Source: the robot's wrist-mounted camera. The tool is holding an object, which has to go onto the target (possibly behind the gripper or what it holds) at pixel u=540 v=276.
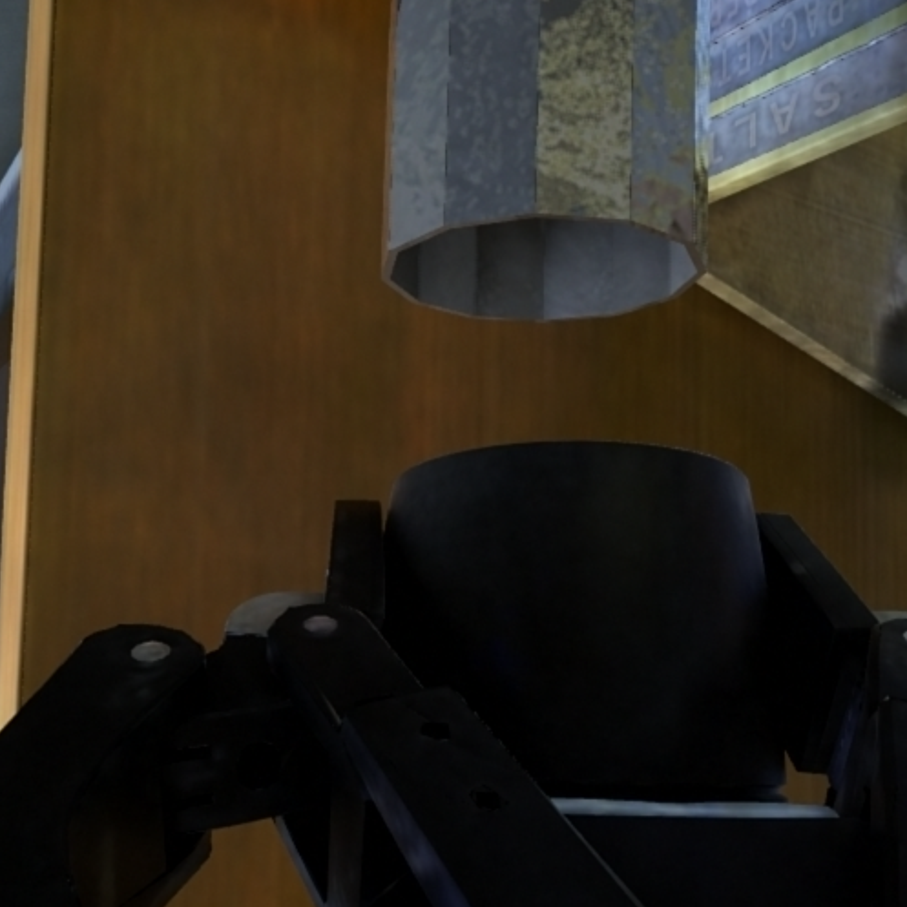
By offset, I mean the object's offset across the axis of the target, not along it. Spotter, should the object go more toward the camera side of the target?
No

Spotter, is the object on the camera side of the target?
Yes

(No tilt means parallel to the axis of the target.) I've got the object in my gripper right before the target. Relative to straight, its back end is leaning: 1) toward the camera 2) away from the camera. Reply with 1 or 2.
1

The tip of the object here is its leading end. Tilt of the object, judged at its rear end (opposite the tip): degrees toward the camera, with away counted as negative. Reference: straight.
5°

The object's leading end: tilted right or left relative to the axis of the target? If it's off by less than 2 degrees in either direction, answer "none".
none
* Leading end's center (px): x=565, y=486
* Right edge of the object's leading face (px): x=746, y=484
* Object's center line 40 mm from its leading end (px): x=567, y=764
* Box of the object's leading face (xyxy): [392, 438, 748, 522]
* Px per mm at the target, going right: 6.5
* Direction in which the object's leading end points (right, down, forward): [0.02, -0.98, 0.17]
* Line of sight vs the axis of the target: 71 degrees
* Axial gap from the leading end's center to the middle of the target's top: 34.2 mm
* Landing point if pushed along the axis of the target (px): x=568, y=259
